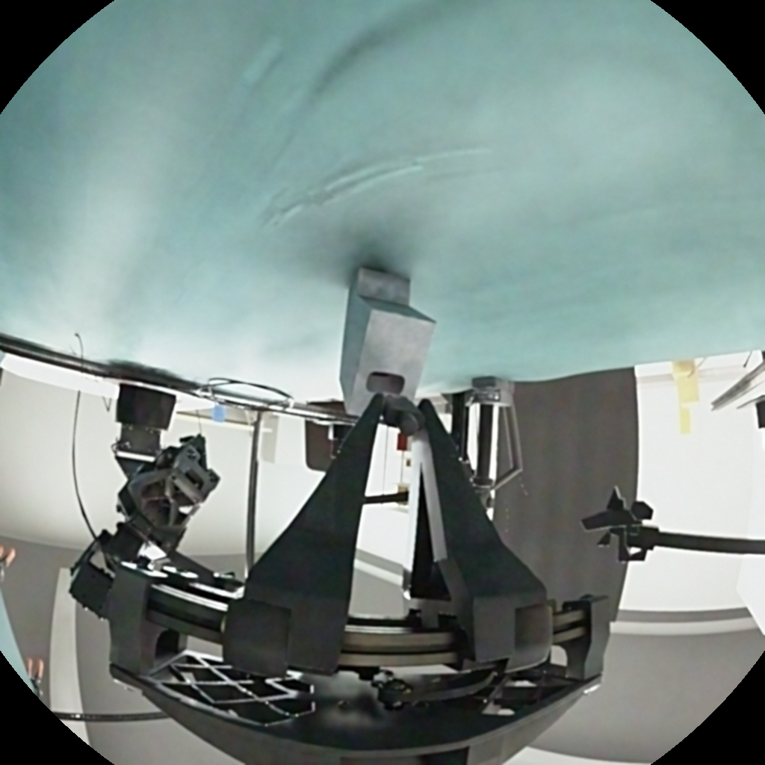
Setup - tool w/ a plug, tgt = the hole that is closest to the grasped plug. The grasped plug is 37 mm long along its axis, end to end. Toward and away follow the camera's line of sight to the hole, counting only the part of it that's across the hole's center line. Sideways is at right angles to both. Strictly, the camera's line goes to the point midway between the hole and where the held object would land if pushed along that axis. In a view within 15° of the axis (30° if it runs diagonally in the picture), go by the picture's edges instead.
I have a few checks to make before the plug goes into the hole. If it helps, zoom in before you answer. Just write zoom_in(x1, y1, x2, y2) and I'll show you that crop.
zoom_in(320, 350, 450, 480)
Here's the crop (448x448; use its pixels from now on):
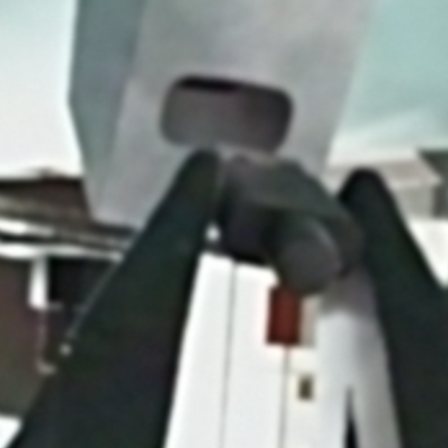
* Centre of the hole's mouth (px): [227, 116]
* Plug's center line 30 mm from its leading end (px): [293, 245]
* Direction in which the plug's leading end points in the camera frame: [-0.11, -0.21, 0.97]
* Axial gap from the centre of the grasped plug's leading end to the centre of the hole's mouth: 3.8 mm
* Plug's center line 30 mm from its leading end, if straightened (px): [323, 292]
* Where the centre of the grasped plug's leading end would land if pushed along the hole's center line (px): [244, 154]
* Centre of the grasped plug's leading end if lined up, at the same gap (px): [234, 128]

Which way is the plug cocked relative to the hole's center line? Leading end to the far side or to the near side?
Far side

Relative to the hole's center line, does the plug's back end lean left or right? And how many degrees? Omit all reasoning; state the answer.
0 deg

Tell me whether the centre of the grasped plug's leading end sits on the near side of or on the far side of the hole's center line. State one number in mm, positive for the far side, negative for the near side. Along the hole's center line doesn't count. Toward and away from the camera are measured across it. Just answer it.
+6.1

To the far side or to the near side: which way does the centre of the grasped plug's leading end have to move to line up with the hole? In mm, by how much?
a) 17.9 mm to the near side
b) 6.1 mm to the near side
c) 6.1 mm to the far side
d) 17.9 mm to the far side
b
